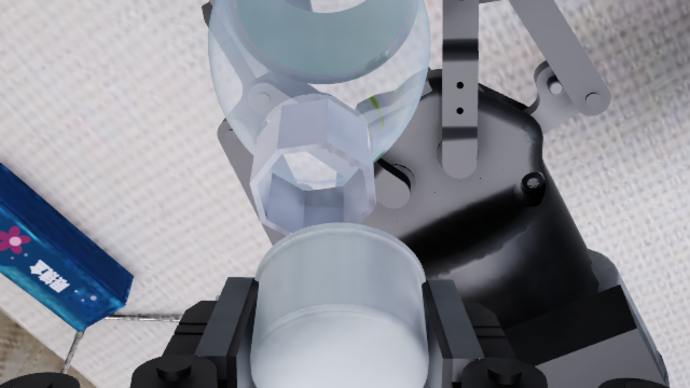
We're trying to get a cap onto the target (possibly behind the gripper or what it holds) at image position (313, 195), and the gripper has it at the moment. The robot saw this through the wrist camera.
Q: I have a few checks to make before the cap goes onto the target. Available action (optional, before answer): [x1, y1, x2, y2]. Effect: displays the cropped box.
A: [140, 48, 480, 388]
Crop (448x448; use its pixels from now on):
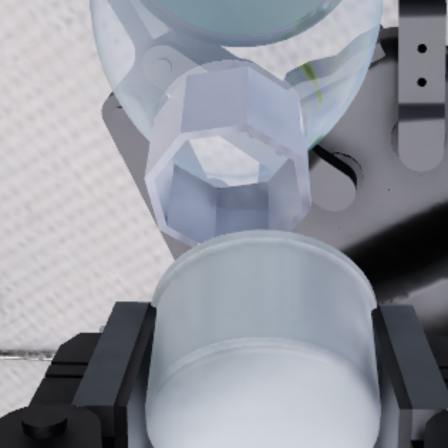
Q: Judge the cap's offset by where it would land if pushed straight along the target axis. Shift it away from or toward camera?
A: Toward
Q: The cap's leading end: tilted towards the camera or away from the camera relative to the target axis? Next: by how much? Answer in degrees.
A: 0.6 degrees towards
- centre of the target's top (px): (228, 194)
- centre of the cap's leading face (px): (264, 315)
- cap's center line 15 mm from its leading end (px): (263, 391)
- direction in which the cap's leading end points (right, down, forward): [0.00, -0.61, 0.79]
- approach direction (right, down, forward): [0.00, -0.60, 0.80]
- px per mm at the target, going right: 6.3
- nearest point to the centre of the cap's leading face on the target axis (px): (225, 269)
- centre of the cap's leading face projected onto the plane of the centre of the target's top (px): (264, 238)
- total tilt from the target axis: 0.7 degrees
